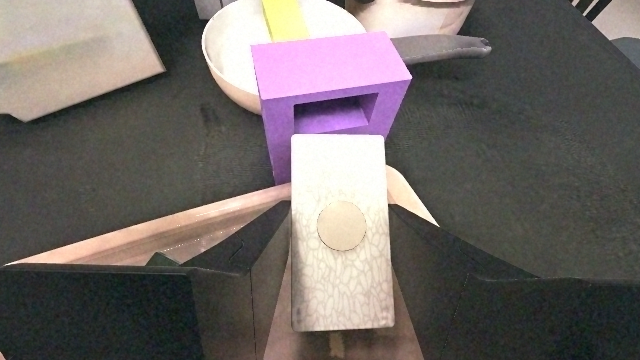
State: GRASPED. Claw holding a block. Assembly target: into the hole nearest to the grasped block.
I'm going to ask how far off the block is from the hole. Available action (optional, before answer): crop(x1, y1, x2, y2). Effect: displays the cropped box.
crop(170, 10, 520, 360)
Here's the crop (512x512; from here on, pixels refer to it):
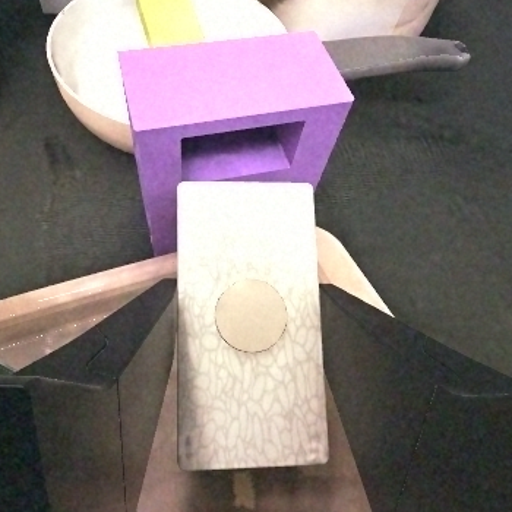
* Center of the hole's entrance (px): (240, 154)
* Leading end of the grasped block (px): (241, 193)
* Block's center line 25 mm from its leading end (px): (243, 279)
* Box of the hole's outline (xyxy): [180, 120, 305, 185]
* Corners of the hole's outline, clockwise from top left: (180, 138), (305, 120), (290, 167), (182, 185)
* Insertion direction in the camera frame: [-0.25, -0.85, 0.46]
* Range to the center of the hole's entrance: 12.9 cm
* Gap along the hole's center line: 14.2 mm
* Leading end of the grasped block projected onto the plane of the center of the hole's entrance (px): (228, 156)
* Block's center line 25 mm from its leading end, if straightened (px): (267, 269)
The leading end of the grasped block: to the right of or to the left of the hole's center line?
Left
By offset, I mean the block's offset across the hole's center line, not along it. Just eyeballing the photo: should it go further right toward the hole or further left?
It should go further right.
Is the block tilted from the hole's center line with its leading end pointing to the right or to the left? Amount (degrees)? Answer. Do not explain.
17 degrees right
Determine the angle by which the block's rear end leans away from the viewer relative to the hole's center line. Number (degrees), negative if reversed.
14
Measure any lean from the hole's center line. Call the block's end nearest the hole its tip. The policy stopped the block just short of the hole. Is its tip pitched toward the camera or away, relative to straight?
Its tip is pitched toward the camera.
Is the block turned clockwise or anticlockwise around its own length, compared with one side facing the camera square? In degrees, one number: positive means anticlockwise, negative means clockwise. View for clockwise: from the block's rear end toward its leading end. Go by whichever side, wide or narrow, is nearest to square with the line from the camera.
-9
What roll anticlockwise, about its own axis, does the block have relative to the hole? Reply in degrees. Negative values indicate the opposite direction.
1
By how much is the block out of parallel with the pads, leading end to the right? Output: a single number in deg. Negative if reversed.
-3
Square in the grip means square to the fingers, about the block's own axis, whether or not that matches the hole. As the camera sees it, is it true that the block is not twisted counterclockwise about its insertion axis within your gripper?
Yes
